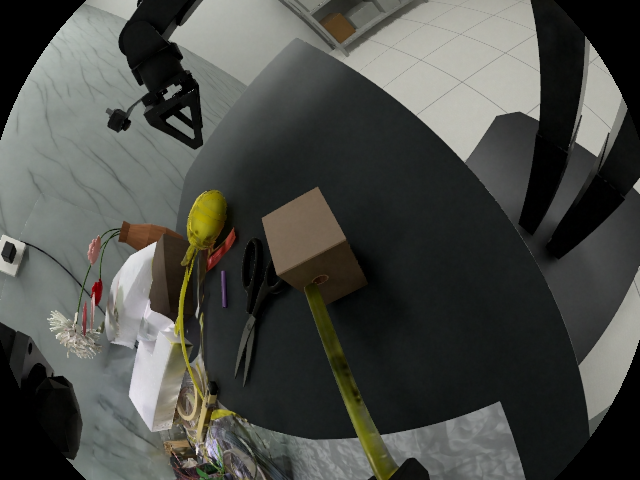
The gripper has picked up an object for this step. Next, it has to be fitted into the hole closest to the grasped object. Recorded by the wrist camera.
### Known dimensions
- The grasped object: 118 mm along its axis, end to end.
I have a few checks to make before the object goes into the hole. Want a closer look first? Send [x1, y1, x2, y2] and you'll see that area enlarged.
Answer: [270, 260, 370, 360]
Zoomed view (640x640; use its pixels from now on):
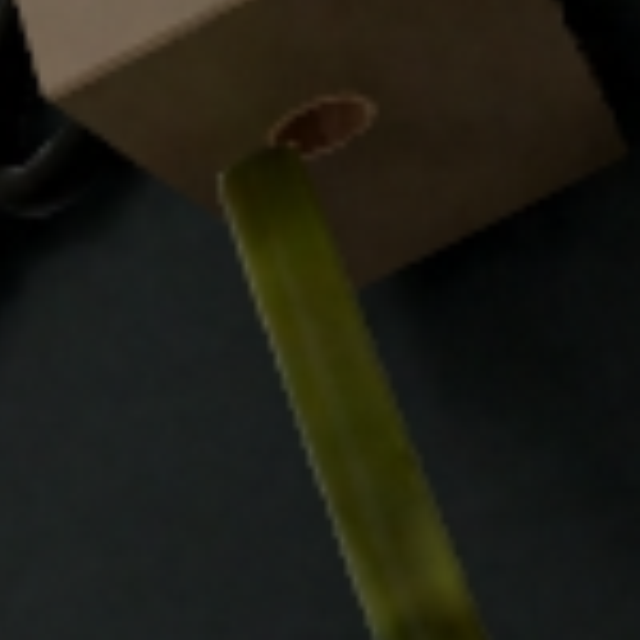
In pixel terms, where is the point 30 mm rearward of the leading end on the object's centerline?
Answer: (376, 479)
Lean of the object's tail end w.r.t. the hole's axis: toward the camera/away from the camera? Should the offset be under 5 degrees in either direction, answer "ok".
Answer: toward
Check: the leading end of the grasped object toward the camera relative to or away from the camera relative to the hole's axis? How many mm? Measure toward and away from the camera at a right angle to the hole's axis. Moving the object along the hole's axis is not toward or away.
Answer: toward, 2 mm
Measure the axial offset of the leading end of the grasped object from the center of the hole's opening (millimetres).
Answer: 2 mm
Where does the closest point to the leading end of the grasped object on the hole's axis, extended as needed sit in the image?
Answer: (328, 143)
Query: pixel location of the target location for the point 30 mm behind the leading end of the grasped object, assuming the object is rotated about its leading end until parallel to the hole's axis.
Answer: (384, 492)
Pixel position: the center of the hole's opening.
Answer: (321, 127)
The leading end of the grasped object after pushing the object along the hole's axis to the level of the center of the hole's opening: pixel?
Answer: (249, 144)
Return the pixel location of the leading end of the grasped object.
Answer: (256, 161)
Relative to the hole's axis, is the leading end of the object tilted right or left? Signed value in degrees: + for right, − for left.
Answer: 0
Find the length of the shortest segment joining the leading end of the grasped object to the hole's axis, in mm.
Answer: 6 mm
